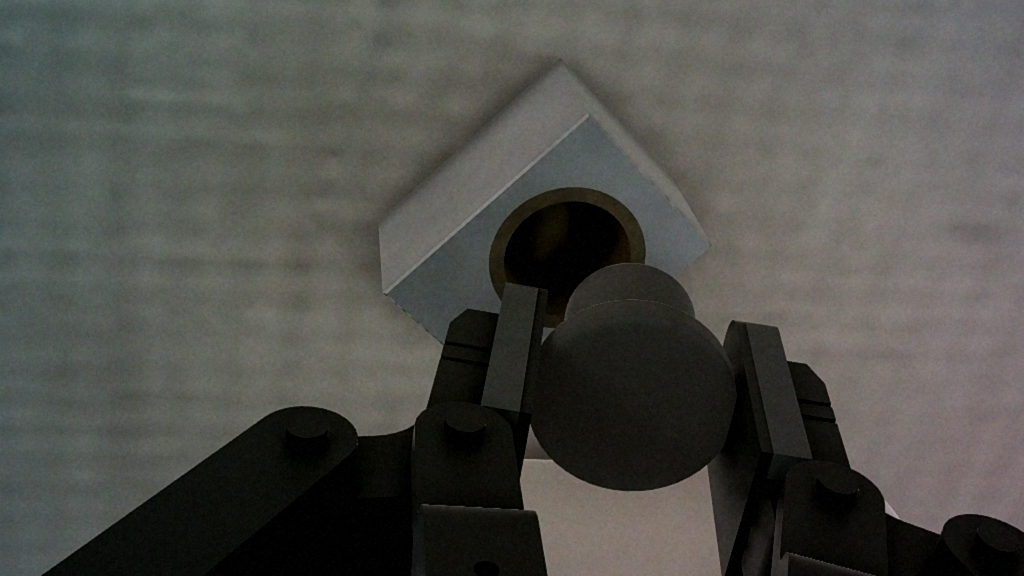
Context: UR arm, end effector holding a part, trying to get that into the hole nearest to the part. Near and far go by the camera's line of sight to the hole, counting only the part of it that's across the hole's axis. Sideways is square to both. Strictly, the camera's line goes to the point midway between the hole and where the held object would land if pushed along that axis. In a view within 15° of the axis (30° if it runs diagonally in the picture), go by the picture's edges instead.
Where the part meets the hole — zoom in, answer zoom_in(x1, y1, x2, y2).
zoom_in(490, 150, 790, 450)
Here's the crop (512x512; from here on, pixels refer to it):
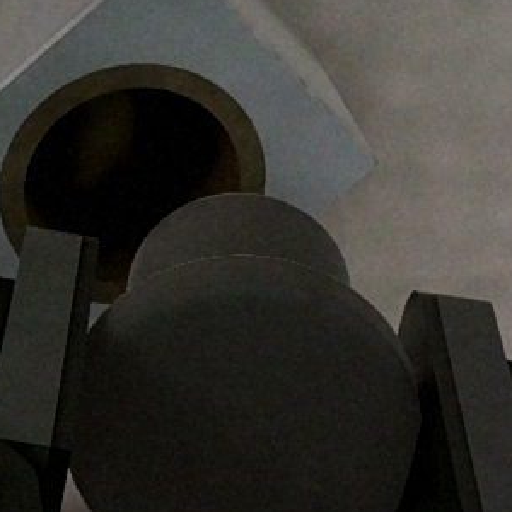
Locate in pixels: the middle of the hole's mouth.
(132, 187)
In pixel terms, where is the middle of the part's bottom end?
(238, 286)
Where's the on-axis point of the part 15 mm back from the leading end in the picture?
(239, 365)
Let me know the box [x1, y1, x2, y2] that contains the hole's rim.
[24, 87, 240, 283]
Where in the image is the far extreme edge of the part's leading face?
(270, 377)
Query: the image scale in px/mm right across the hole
9.6
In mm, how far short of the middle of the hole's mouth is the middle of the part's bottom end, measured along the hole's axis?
20.8 mm
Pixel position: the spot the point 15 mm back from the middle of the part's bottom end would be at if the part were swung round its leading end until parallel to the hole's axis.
(272, 369)
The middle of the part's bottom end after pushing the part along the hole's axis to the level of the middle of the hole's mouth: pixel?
(197, 188)
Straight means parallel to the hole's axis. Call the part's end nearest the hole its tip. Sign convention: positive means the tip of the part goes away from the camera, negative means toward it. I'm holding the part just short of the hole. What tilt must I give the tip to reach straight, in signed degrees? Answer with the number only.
-5
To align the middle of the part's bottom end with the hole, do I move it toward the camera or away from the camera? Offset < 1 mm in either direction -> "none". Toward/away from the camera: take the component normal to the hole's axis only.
Toward
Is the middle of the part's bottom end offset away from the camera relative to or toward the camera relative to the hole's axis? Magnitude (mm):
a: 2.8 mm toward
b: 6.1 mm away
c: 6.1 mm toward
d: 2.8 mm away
d
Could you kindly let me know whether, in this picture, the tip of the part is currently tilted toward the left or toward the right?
The tip is tilted toward the right.
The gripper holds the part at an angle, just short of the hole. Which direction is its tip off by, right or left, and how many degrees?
Right, 10 degrees
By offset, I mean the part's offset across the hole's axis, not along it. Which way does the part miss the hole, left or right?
right
